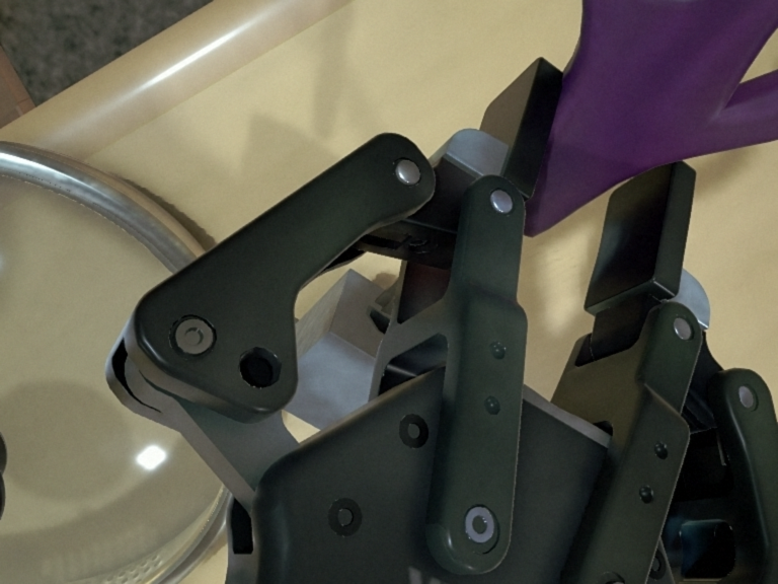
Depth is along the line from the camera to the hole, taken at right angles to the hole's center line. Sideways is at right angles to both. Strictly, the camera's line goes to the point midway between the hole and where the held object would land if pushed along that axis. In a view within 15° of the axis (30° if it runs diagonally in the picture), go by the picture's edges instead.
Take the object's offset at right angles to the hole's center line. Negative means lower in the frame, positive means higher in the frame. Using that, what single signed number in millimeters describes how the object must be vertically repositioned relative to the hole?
-4.7 mm

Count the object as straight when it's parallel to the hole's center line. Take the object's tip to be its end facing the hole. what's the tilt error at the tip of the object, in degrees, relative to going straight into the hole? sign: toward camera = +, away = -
-9°

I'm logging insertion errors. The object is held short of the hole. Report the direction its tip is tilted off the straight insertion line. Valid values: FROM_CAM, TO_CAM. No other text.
FROM_CAM

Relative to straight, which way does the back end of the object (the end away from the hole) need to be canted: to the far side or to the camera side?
Far side
